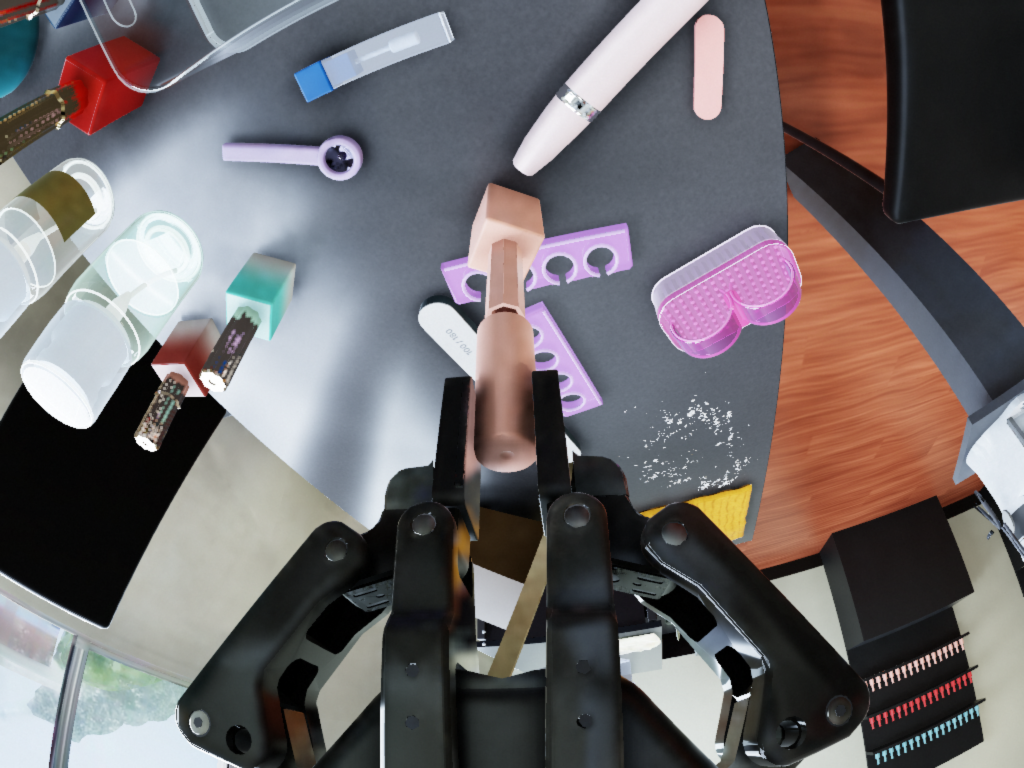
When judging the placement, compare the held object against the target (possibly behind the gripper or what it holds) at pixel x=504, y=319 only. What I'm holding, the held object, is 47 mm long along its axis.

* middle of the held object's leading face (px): [505, 334]
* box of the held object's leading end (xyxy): [476, 311, 533, 355]
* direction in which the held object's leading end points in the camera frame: [-0.02, -0.71, 0.70]
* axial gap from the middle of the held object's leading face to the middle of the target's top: 10.6 mm
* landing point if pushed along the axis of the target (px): [505, 313]
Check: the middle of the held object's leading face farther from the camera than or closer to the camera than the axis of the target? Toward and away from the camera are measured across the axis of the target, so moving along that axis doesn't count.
closer
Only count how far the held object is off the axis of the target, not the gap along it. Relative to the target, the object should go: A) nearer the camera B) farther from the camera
B
